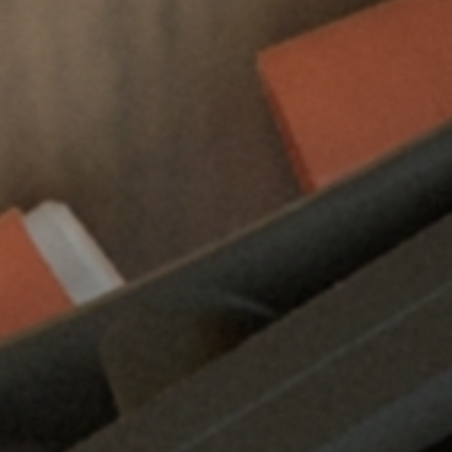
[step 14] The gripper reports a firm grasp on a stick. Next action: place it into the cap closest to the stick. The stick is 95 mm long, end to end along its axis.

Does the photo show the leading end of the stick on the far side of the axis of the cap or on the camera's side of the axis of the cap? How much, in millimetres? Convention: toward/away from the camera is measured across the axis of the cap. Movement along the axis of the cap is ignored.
Unclear from this view: somewhere between 8 mm to the camera's side and 19 mm to the far side. I'd look again from closer, or from another side.
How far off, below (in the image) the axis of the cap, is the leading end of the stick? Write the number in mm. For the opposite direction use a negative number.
2
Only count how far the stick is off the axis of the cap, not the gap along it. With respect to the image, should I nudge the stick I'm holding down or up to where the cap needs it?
up
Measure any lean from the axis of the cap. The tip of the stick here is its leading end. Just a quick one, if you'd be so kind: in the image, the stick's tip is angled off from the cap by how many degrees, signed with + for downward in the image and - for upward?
-14°
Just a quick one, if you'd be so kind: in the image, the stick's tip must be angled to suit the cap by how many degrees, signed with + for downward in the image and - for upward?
+14°
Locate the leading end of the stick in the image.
(126,291)
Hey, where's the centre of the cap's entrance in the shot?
(311,194)
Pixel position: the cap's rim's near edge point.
(317,191)
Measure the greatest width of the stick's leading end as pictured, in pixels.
242 px
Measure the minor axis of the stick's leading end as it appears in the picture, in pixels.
10 px
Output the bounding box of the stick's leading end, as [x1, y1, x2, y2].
[55, 194, 197, 391]
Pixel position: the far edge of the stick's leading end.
(130,289)
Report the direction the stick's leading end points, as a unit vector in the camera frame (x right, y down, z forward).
[0.81, -0.58, -0.11]
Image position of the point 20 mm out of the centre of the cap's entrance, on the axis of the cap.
(94,279)
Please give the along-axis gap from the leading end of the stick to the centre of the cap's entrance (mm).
18 mm
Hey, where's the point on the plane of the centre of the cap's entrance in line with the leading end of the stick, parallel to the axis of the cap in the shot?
(321,215)
